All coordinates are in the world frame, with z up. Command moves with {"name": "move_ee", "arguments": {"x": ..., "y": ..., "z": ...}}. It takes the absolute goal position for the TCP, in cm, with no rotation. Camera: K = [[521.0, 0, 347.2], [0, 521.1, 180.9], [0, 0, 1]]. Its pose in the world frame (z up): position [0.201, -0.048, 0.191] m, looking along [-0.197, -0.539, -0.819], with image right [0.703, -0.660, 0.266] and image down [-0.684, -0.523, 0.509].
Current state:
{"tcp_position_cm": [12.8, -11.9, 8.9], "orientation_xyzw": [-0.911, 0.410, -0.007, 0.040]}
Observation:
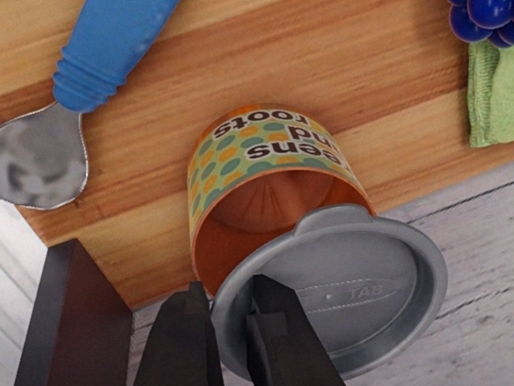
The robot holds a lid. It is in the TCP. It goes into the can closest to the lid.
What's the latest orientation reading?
[-0.911, 0.410, -0.007, 0.040]

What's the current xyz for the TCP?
[12.8, -11.9, 8.9]

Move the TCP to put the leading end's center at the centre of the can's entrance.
{"name": "move_ee", "arguments": {"x": 11.8, "y": -12.1, "z": 5.6}}
